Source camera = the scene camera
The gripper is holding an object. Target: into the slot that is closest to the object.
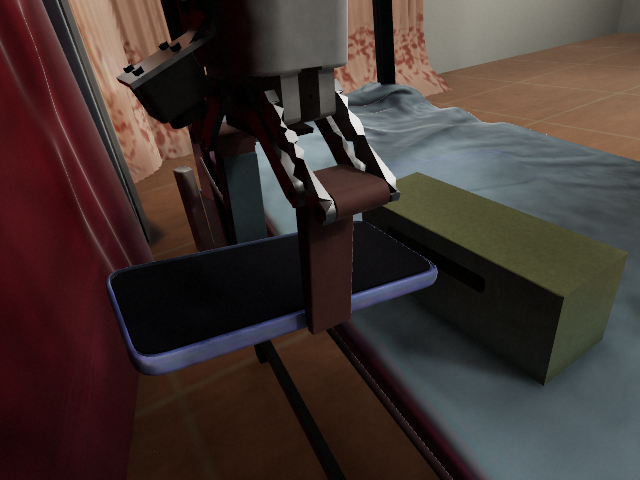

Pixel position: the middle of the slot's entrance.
x=430, y=256
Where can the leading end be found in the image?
x=398, y=246
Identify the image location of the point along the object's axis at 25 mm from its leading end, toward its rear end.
x=366, y=255
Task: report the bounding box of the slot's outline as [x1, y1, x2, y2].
[387, 225, 485, 292]
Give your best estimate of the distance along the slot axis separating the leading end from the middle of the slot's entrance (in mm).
9.8
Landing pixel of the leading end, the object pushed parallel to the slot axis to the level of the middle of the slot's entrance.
x=410, y=241
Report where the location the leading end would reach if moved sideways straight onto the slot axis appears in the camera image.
x=418, y=262
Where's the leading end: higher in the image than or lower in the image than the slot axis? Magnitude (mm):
13.7 mm higher
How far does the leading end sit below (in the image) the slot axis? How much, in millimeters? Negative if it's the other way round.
-13.7
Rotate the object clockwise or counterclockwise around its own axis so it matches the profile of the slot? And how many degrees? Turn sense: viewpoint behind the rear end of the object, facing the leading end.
1° counterclockwise
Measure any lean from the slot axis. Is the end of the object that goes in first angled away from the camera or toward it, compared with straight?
away
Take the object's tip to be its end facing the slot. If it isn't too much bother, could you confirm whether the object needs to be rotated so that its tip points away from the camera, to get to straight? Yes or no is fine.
No
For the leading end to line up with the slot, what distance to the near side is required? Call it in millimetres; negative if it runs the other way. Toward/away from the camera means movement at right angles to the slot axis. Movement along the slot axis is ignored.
10.7
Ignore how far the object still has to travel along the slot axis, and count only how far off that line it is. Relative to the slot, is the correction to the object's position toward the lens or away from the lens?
Toward the lens
